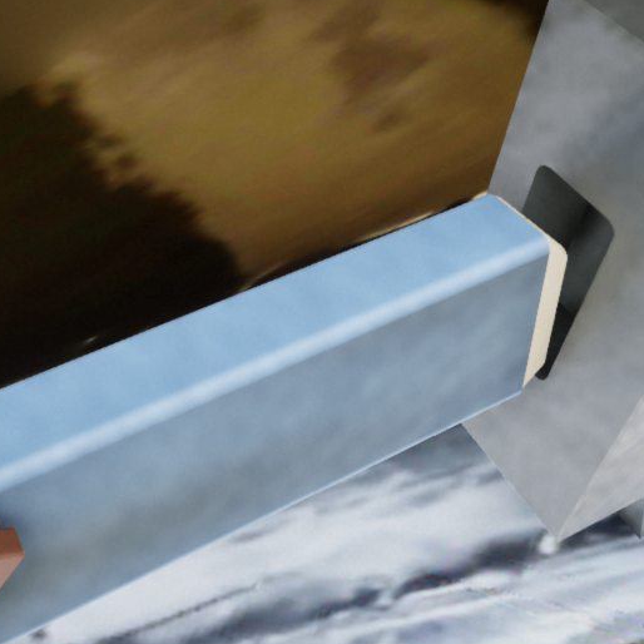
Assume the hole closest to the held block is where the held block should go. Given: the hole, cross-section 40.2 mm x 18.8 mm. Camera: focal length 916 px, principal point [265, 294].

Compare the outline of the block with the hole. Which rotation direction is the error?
Counterclockwise
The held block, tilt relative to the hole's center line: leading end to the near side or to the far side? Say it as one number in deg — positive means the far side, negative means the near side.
-4
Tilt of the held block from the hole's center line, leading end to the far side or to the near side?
Near side
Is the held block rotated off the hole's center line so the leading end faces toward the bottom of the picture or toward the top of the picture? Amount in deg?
3° up
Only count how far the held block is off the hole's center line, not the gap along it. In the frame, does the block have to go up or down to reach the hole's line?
It has to go up in the frame.
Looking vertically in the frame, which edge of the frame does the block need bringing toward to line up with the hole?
The top edge
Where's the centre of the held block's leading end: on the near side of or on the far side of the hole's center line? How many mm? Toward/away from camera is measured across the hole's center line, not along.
2.0 mm to the far side
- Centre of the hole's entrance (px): [542, 278]
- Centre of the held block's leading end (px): [526, 288]
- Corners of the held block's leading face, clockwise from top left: [509, 196], [570, 244], [541, 374], [489, 324]
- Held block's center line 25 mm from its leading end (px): [410, 339]
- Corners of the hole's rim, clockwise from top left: [540, 159], [618, 228], [543, 385], [482, 318]
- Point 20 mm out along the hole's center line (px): [452, 312]
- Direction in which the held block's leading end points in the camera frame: [0.88, -0.36, 0.31]
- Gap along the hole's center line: 2.5 mm
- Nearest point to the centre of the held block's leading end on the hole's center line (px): [531, 282]
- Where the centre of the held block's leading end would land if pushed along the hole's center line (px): [536, 284]
